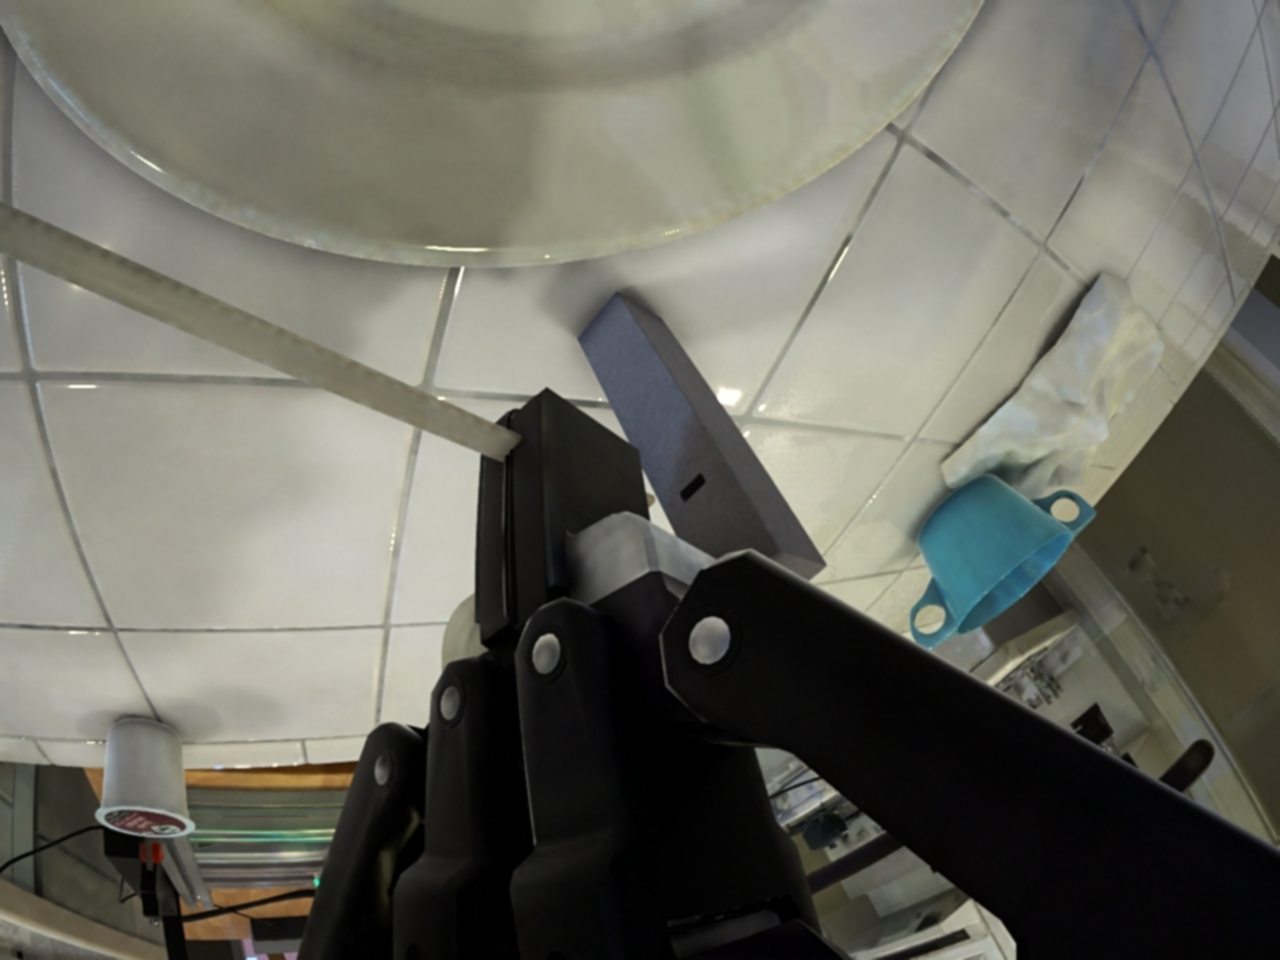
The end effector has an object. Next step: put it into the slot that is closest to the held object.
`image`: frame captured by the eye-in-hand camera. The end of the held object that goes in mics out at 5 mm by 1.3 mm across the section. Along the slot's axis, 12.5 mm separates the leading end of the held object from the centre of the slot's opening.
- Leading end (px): (646, 506)
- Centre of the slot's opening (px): (692, 487)
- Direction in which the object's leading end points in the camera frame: [0.61, 0.28, 0.75]
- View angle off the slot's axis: 42°
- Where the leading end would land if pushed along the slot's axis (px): (690, 519)
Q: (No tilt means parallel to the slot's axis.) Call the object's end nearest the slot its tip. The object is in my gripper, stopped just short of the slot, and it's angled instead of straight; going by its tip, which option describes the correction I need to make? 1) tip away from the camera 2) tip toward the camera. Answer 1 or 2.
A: 2
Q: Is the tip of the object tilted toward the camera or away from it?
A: away
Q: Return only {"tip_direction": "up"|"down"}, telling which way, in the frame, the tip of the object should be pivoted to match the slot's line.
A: {"tip_direction": "up"}
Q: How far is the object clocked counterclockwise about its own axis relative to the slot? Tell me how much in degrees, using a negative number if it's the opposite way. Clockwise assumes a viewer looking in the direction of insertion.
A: 2
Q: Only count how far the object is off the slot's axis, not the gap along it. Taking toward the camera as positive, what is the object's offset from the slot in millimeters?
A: 2 mm
